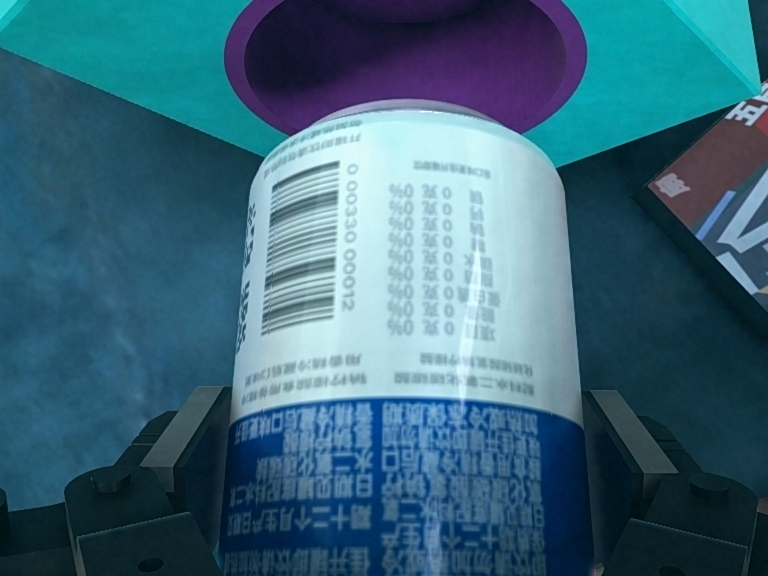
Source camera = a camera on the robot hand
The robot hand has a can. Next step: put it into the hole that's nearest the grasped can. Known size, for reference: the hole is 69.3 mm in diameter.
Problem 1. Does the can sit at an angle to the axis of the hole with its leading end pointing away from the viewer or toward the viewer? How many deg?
away, 4°
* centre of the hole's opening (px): (404, 77)
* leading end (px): (406, 165)
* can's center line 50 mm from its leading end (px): (405, 397)
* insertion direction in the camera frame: [0.01, -0.95, 0.30]
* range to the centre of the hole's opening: 17.8 cm
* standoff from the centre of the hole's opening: 21.2 mm
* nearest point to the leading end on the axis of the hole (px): (404, 165)
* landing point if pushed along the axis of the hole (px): (406, 77)
